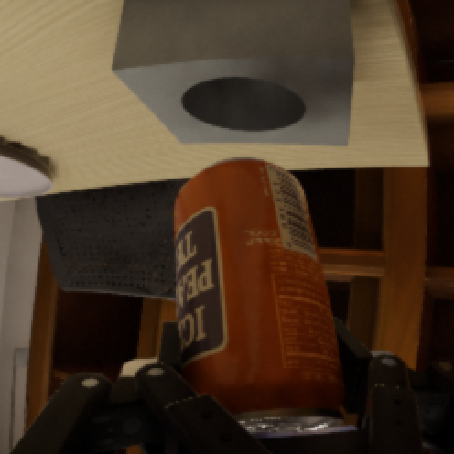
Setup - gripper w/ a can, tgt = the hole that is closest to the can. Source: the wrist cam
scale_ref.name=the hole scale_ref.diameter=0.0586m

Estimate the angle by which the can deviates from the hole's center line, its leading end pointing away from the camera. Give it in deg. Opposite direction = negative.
27

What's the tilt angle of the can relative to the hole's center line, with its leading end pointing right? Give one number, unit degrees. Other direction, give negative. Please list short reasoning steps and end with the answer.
Leading end at [237, 193]
50 mm back along its center line: [251, 291]
If it were straight, that would be at [227, 304]
The difference has a component of 20.7 px right
At about 2.42 px/mm, that's 20.7 / 2.42 = 8.6 mm
Its tail end leans asin(8.6 / 50) = 10° that way, so its leading end points left
=> -10

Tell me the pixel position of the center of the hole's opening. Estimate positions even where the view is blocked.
[243, 107]

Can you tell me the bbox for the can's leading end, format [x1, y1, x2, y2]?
[185, 155, 289, 224]

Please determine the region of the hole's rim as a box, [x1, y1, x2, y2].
[181, 77, 305, 131]

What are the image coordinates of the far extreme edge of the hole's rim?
[242, 130]

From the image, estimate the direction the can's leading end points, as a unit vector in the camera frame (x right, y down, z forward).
[0.00, -0.87, 0.50]

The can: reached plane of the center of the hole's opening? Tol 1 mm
no

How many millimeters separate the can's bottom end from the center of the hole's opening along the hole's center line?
42.5 mm

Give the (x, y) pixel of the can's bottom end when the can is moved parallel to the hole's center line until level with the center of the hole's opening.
[243, 108]

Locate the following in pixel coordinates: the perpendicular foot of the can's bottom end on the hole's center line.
[238, 192]
